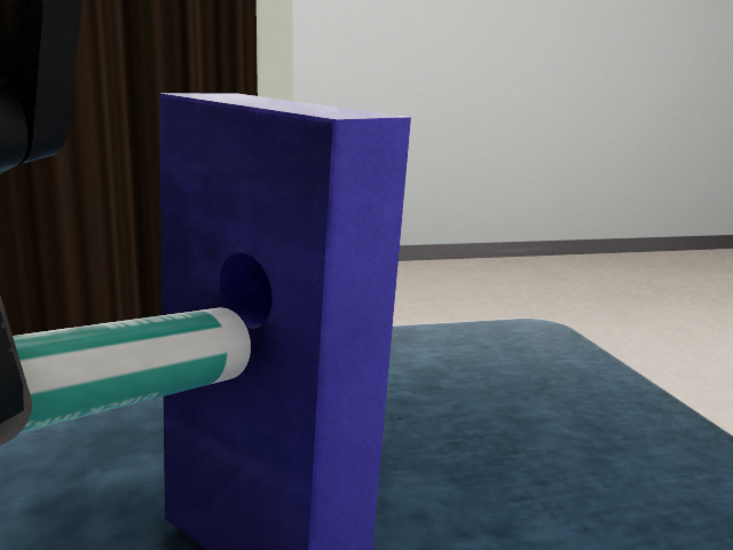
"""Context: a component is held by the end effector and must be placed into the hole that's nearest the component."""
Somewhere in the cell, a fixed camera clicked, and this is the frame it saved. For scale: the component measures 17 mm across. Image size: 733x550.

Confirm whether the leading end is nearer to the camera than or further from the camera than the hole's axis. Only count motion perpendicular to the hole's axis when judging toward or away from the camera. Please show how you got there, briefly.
Leading end at (224, 343), hole at (244, 290)
Gap along the axis ≈ 6.7 mm
Pushed straight in, it lands at (246, 336)
Its miss has a component of 12.2 px further from the camera
Scale that way ≈ 2.67 px/mm
Offset = 12.2 / 2.67 = 4.6 mm
So: Further
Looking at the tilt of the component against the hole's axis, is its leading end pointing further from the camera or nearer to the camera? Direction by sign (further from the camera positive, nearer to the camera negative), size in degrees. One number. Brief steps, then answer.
Leading end at (224, 343)
30 mm back along its center line: (118, 363)
If it were straight, that would be at (111, 381)
The difference has a component of 10.4 px nearer to the camera
At about 2.54 px/mm, that's 10.4 / 2.54 = 4.1 mm
Its back end leans asin(4.1 / 30) = 8° that way, so its leading end points further from the camera
So: 8
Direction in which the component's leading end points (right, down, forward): [0.54, -0.06, 0.84]
